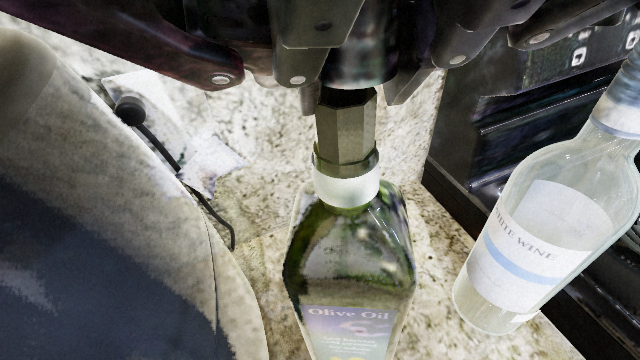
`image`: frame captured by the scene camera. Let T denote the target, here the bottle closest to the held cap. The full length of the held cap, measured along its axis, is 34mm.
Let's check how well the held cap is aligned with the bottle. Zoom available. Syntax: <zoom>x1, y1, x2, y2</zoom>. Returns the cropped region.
<zoom>280, 0, 460, 180</zoom>
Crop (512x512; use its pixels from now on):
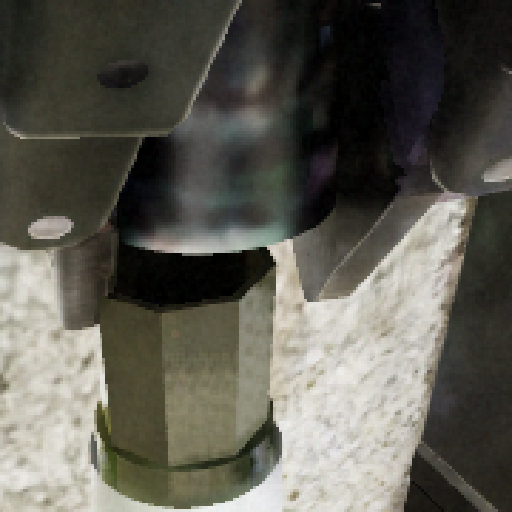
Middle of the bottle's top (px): [178, 259]
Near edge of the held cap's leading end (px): [213, 254]
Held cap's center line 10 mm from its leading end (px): [209, 116]
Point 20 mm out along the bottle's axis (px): [173, 101]
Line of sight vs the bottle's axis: 61.2°
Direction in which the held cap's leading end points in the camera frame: [0.09, 0.74, 0.67]
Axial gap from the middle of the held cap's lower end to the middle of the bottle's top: 0.0072 m
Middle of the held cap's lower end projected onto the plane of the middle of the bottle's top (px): [210, 251]
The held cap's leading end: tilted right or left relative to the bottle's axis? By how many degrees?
0.4° right
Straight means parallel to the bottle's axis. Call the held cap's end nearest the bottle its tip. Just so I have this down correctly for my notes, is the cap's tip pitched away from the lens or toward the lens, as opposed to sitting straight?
Toward
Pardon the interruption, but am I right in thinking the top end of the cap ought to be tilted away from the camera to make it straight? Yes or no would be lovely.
No
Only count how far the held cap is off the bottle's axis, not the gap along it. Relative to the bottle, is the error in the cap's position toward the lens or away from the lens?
Away from the lens
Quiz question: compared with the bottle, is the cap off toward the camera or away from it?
Away from it
